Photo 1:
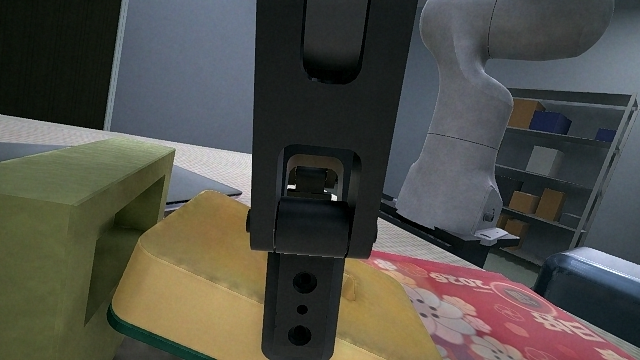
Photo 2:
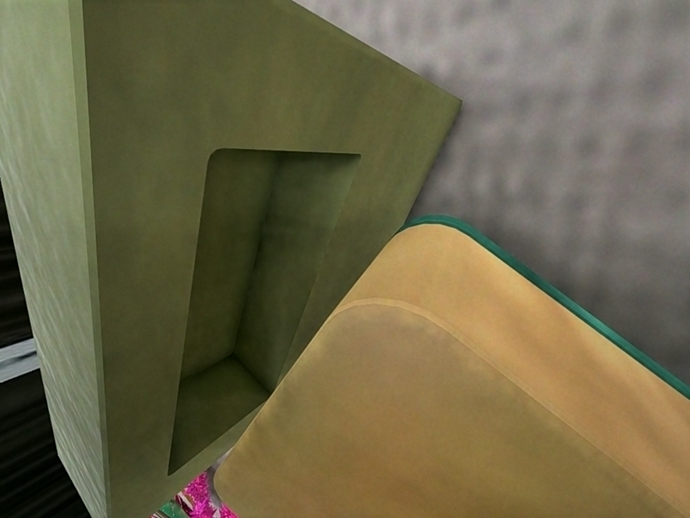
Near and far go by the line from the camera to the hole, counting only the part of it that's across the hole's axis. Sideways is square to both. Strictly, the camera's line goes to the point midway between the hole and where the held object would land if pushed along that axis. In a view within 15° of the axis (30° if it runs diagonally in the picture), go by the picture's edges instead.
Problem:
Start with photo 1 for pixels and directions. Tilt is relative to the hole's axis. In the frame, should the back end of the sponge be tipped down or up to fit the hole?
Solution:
up
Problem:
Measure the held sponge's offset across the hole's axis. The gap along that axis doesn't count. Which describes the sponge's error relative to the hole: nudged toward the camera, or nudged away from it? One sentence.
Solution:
It's nudged away from the camera.
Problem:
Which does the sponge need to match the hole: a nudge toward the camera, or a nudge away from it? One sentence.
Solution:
It needs a nudge toward the camera.
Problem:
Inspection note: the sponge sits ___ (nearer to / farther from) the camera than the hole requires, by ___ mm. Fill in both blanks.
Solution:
Farther from, 1 mm
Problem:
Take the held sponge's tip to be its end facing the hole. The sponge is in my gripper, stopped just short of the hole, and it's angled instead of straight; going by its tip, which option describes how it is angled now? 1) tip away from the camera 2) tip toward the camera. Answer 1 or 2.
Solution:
1
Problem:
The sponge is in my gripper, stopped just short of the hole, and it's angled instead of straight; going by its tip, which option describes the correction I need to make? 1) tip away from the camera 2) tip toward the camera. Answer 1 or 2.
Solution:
2
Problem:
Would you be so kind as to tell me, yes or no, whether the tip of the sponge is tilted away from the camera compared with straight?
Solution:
Yes
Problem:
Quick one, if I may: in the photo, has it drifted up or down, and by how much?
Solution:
Down, 1 mm
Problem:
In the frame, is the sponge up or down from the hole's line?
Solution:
It's down from the line in the frame.
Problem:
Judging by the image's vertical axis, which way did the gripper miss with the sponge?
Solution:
Down
